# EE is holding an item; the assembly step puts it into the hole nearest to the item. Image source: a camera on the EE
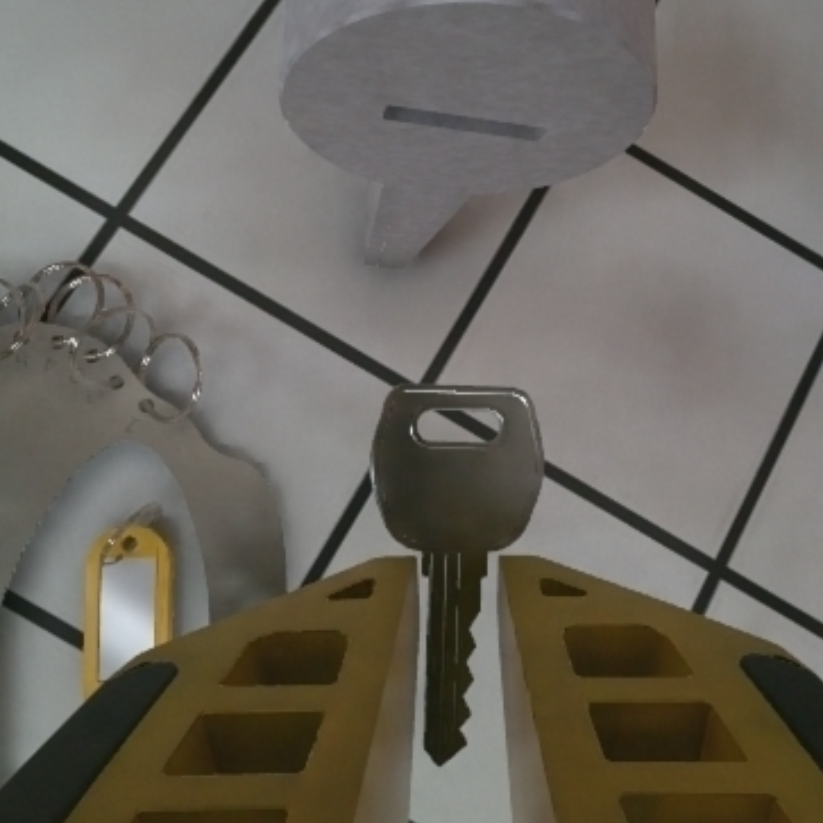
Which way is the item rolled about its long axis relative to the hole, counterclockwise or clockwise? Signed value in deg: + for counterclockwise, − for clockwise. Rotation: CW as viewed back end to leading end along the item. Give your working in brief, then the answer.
Across its leading end, its midline runs from [388, 382] to [530, 387]
Matched to the hole, that would run from [389, 382] to [527, 388]
So it's rolled about 9° counterclockwise
=> 9

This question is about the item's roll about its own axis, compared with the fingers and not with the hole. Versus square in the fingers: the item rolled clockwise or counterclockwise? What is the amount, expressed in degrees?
clockwise, 6°

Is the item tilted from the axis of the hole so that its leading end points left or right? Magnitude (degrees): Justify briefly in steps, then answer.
Leading end at [460, 385]
50 mm back along its center line: [449, 747]
If it were straight, that would be at [453, 761]
The difference has a component of 5.1 px left
At about 7.41 px/mm, that's 5.1 / 7.41 = 0.7 mm
Its back end leans asin(0.7 / 50) = 1° that way, so its leading end points right
=> right, 1°

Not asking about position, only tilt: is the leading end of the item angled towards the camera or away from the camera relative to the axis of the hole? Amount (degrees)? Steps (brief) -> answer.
Leading end at [460, 385]
50 mm back along its center line: [449, 747]
If it were straight, that would be at [453, 761]
The difference has a component of 12.9 px away from the camera
At about 3.23 px/mm, that's 12.9 / 3.23 = 4.0 mm
Its back end leans asin(4.0 / 50) = 5° that way, so its leading end points towards the camera
=> towards, 5°

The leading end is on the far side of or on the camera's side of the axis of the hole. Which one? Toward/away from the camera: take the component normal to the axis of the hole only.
camera's side

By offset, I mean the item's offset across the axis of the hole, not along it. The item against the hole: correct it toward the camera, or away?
away
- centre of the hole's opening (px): [466, 123]
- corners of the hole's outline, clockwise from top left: [386, 104], [548, 128], [538, 141], [382, 119]
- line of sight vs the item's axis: 88°
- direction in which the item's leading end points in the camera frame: [0.03, -1.00, 0.06]
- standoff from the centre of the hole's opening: 44.4 mm
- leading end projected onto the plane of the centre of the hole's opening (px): [465, 94]
